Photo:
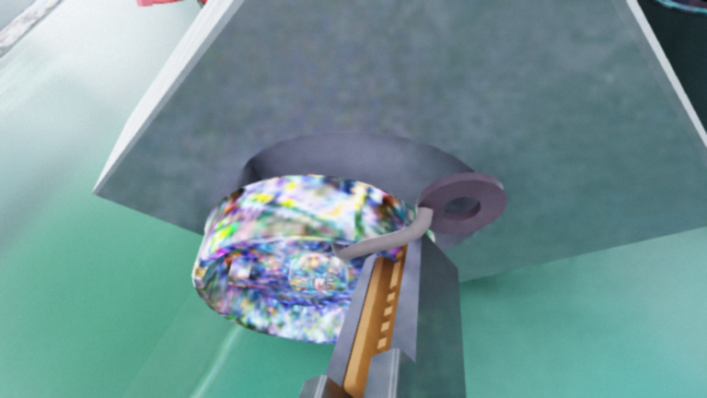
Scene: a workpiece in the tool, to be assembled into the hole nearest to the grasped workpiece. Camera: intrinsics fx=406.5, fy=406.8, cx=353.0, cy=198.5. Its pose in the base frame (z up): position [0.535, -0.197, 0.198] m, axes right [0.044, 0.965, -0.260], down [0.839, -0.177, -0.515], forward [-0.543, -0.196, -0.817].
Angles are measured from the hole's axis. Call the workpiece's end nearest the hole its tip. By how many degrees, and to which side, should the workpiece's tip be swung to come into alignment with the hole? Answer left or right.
2 degrees, right
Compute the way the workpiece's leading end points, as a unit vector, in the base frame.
[-0.99, 0.06, -0.13]
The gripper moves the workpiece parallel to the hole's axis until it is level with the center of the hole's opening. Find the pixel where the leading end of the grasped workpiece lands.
[324, 228]
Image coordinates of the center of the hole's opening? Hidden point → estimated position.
[361, 211]
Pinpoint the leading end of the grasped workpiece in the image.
[322, 245]
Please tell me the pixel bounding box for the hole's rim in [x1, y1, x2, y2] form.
[237, 130, 489, 259]
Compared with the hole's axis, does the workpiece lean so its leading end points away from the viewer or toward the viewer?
Away
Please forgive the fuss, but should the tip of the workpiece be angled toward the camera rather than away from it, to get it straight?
Yes
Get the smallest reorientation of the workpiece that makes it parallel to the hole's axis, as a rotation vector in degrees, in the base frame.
[1, 7, -4]
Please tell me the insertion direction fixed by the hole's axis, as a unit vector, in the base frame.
[-0.99, 0.14, 0.00]
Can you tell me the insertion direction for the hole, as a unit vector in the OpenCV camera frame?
[0.09, -0.86, 0.51]
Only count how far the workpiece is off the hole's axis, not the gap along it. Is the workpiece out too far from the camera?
Yes
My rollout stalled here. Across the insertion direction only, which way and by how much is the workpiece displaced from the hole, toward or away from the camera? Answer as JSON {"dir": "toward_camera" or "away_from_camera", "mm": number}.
{"dir": "away_from_camera", "mm": 14.8}
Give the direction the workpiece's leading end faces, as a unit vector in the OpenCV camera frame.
[0.05, -0.77, 0.63]
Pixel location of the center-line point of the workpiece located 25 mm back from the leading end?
[314, 316]
